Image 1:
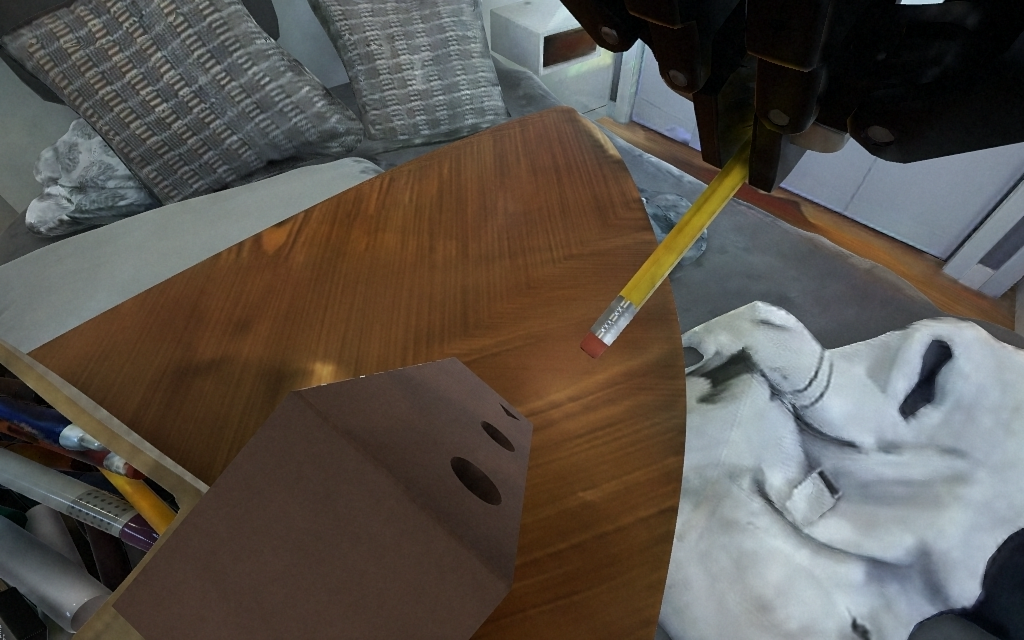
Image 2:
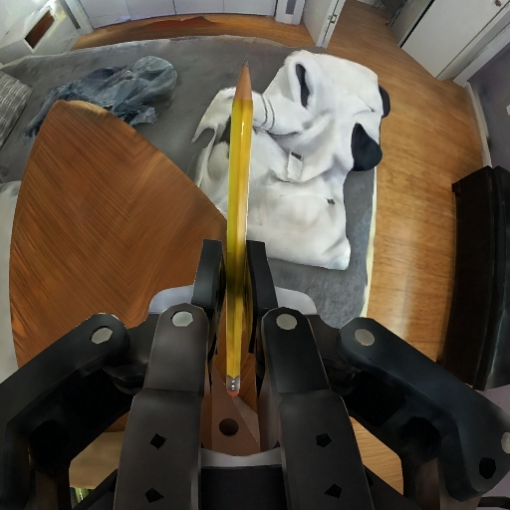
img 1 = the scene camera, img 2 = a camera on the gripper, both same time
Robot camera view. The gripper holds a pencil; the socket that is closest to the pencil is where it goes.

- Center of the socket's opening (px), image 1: (497, 435)
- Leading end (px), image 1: (586, 353)
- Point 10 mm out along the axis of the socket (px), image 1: (520, 408)
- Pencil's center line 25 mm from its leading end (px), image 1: (642, 286)
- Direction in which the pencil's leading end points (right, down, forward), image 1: [-0.63, 0.77, 0.02]
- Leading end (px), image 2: (233, 391)
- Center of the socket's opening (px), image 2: (228, 426)
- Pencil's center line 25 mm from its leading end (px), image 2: (233, 364)
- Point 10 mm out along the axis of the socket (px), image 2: (228, 419)
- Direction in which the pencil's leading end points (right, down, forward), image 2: [-0.07, 0.90, 0.43]
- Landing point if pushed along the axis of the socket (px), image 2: (232, 419)
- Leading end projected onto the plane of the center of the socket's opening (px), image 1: (511, 442)
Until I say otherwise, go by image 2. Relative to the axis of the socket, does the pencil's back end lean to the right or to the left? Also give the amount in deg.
0 deg
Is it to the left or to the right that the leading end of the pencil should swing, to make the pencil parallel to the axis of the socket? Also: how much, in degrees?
0 deg
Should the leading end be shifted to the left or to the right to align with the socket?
Left
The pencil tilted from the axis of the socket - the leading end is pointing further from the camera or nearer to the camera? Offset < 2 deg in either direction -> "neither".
neither
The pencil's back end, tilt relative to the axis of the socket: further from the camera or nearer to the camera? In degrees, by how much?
1 deg nearer
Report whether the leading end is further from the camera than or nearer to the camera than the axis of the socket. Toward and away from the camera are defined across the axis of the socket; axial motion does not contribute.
Further
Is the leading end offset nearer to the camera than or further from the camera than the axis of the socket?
Further
